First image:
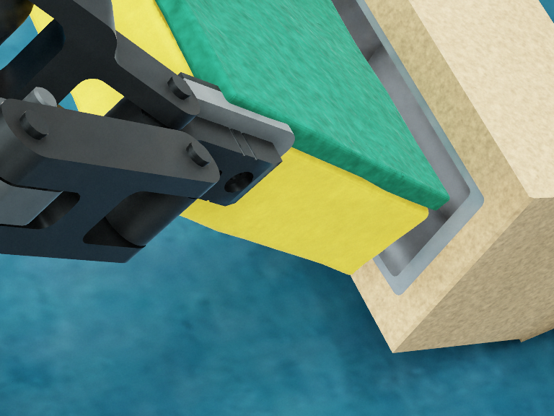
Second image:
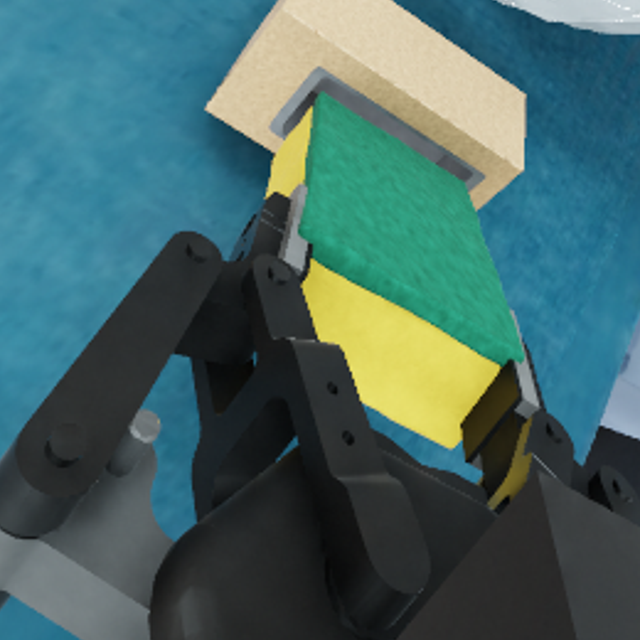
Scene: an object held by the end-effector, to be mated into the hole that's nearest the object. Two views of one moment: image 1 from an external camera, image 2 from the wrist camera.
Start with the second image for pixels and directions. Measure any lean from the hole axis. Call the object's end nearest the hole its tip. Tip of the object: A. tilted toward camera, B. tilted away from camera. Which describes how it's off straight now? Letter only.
B
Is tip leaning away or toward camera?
away
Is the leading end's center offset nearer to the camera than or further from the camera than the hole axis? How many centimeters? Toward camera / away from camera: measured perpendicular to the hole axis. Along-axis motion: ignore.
further, 0.16 cm
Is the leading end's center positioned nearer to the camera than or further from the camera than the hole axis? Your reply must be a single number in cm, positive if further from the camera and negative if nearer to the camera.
0.16
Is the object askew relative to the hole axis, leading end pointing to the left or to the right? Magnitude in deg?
left, 8.6°
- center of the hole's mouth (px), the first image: (366, 127)
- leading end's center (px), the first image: (339, 133)
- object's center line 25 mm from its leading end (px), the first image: (288, 108)
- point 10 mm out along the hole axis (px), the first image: (336, 127)
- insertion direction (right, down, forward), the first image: [0.77, -0.03, 0.64]
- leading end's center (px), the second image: (370, 170)
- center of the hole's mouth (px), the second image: (375, 152)
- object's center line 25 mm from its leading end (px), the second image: (371, 201)
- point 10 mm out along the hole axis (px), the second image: (370, 170)
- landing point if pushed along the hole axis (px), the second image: (374, 155)
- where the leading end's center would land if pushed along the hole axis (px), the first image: (363, 133)
